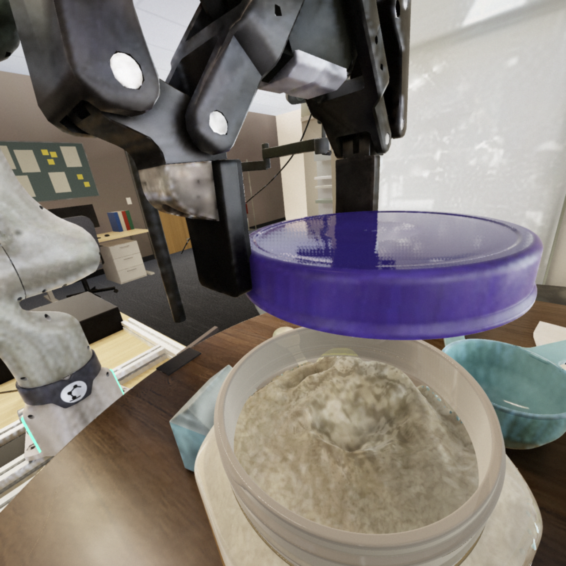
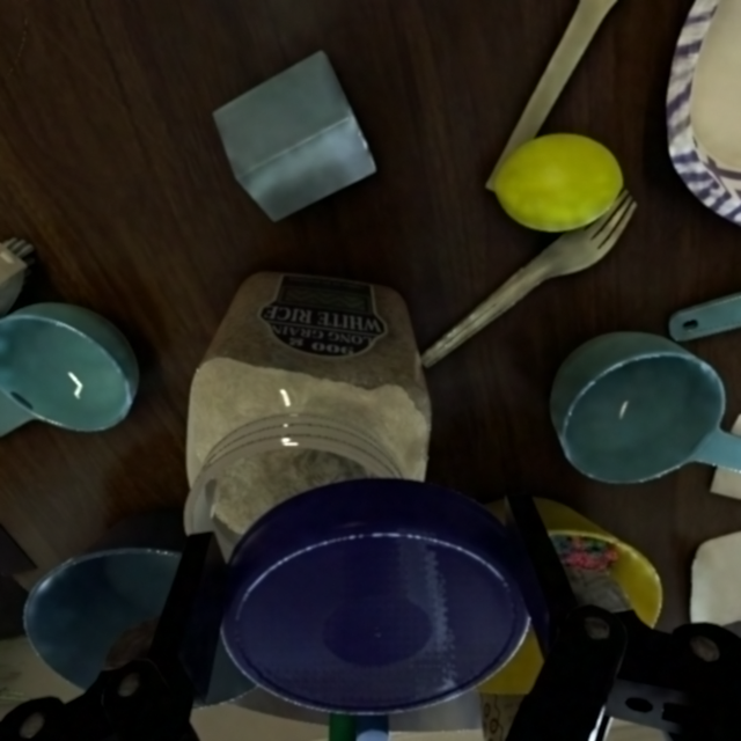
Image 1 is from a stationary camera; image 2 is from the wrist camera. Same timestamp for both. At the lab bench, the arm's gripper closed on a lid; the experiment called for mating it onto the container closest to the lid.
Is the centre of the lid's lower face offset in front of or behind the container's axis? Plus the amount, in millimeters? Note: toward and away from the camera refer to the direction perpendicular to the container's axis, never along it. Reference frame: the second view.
In front, 10 mm
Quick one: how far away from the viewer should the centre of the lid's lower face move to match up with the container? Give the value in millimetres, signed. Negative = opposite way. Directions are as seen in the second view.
10
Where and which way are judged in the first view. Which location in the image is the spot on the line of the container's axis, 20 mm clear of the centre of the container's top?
[342, 333]
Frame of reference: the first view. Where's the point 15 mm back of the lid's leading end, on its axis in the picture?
[369, 229]
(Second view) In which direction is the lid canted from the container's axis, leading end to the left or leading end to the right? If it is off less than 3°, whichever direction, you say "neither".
neither
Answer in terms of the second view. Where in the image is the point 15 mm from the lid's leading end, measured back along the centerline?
[377, 632]
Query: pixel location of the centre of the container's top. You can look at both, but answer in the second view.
[300, 534]
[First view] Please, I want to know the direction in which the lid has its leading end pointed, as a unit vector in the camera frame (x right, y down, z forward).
[0.08, 0.92, 0.37]
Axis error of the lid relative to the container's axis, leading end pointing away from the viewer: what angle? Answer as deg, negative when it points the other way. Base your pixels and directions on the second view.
-0.7
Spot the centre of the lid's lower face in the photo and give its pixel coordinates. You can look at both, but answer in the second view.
[374, 589]
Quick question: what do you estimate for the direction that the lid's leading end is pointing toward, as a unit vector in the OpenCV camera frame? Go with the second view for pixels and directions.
[-0.04, -0.50, 0.86]
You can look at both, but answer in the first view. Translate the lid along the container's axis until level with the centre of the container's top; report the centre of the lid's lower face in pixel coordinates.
[365, 340]
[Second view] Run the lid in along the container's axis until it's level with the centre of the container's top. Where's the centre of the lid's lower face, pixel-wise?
[370, 516]
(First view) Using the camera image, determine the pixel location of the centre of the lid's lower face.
[367, 269]
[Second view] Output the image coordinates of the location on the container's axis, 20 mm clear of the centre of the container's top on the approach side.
[295, 578]
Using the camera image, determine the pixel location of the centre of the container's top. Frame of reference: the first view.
[343, 384]
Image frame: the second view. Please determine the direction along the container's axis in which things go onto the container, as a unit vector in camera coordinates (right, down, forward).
[-0.04, -0.49, 0.87]
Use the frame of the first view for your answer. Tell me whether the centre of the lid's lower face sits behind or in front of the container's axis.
Behind
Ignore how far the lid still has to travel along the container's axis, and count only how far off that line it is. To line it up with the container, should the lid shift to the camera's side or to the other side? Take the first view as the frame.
the camera's side
